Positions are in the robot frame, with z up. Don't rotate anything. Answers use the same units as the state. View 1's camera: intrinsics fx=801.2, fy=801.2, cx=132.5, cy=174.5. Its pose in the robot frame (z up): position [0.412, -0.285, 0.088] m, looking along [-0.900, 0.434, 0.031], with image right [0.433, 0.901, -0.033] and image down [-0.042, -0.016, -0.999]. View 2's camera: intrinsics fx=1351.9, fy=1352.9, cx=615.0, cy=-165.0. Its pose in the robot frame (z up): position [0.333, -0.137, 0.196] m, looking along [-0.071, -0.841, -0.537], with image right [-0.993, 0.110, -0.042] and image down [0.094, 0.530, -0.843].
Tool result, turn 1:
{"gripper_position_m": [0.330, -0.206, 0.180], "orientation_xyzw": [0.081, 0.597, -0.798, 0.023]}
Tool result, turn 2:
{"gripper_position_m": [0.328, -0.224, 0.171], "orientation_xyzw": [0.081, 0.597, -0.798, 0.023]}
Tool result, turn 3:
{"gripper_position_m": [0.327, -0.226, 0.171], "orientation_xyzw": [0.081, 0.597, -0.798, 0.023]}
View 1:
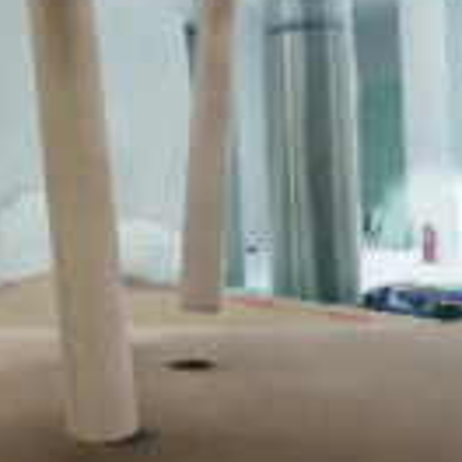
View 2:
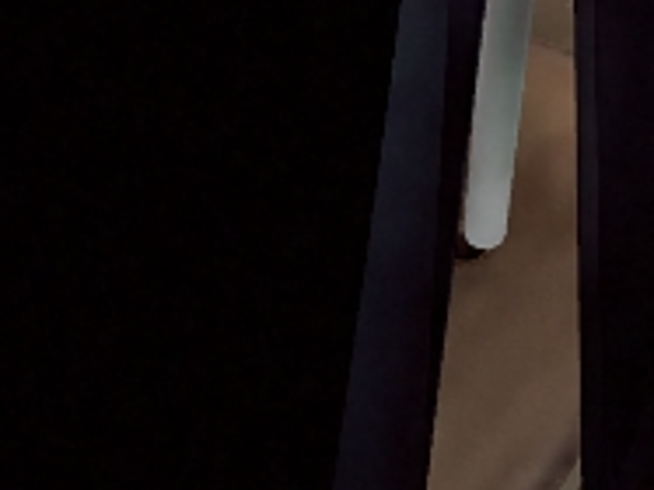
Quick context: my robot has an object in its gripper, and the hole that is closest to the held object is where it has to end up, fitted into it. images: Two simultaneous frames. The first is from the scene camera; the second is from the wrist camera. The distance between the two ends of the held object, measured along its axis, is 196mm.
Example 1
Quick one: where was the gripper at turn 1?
[0.330, -0.206, 0.180]
